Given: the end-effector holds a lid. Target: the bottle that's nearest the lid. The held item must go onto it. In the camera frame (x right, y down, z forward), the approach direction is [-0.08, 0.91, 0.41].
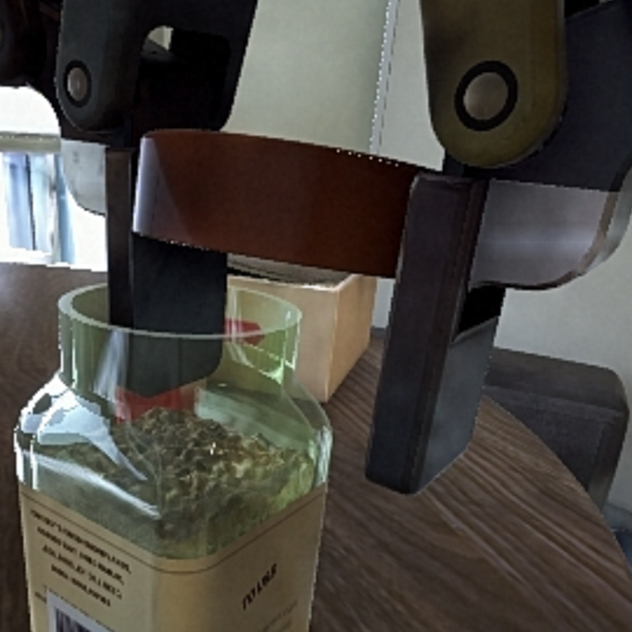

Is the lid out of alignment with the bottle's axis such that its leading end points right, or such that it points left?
Left

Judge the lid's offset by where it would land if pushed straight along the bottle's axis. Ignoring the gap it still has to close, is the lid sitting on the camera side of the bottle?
Yes

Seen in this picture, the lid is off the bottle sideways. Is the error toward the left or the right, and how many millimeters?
Toward the right, 16.1 mm

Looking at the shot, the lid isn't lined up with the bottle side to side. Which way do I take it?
Left

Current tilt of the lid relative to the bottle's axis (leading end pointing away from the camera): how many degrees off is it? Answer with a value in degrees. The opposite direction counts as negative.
-6.1
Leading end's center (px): [293, 256]
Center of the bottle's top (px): [182, 304]
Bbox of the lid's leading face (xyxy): [131, 231, 454, 285]
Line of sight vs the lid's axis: 88.0°
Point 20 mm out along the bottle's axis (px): [185, 171]
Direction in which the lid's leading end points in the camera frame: [-0.15, 0.94, 0.30]

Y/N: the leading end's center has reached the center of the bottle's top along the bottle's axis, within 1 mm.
No
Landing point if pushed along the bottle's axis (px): [286, 330]
